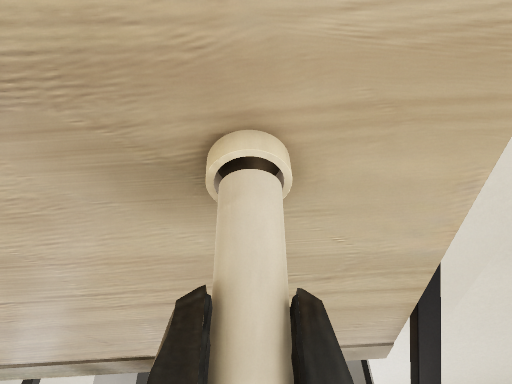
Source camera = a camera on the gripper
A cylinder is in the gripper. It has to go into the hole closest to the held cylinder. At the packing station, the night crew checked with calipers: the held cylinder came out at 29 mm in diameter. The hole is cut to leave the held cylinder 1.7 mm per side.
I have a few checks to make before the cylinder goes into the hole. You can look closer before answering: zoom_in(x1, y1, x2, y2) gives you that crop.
zoom_in(120, 70, 430, 380)
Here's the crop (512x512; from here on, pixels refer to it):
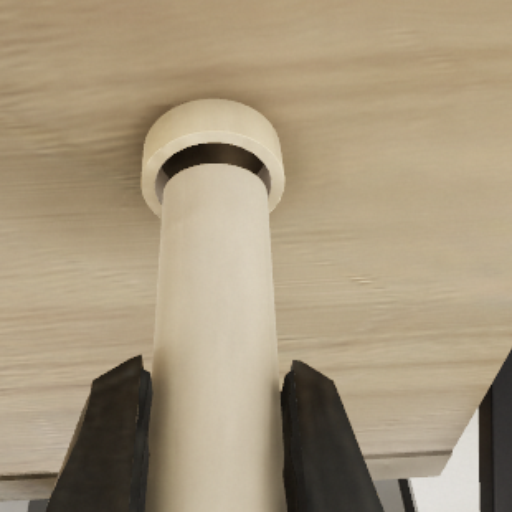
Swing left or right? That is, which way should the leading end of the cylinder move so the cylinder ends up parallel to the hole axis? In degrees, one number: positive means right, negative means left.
-2
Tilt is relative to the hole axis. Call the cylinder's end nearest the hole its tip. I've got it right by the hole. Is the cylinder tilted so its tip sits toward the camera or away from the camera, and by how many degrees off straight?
Tip toward the camera, 8°
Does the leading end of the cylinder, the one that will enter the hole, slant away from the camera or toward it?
toward
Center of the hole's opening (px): [213, 187]
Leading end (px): [215, 196]
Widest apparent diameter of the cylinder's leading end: 104 px
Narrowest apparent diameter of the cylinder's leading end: 63 px
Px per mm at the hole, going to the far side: 2.5
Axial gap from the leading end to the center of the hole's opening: 3.4 mm
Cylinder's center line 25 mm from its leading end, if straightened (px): [217, 267]
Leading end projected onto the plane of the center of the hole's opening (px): [214, 187]
